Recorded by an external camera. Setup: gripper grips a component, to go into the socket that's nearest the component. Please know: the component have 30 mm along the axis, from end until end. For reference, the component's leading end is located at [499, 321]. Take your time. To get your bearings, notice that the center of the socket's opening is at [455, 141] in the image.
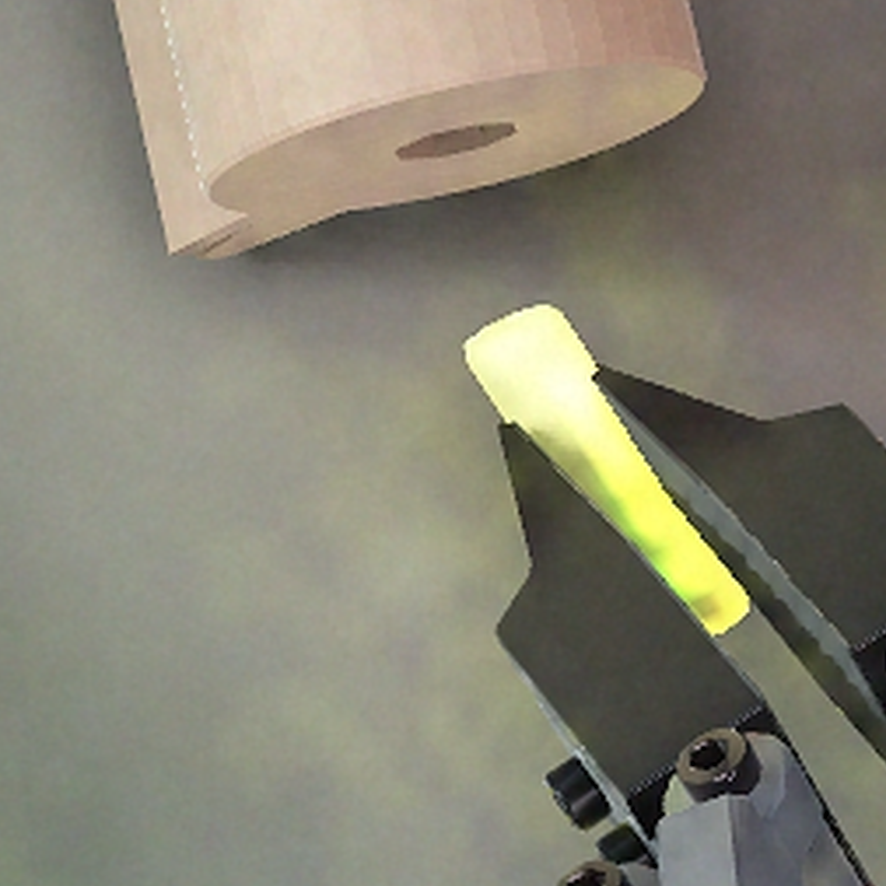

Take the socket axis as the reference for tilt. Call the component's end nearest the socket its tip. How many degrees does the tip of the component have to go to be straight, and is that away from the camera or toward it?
14°, away from the camera
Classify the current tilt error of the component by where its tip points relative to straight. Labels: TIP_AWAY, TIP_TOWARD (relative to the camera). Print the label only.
TIP_TOWARD
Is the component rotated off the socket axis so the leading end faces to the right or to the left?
left
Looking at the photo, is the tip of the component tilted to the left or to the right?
To the left.
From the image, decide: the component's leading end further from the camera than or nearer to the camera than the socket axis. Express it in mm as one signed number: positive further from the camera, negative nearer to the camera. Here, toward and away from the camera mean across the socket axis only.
-6.3
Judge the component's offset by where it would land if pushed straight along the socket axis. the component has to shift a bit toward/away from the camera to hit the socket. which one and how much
away, 6.3 mm
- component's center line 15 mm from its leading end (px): [603, 479]
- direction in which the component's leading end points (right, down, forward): [-0.55, -0.83, -0.07]
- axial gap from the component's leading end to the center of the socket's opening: 16.2 mm
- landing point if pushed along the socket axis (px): [454, 125]
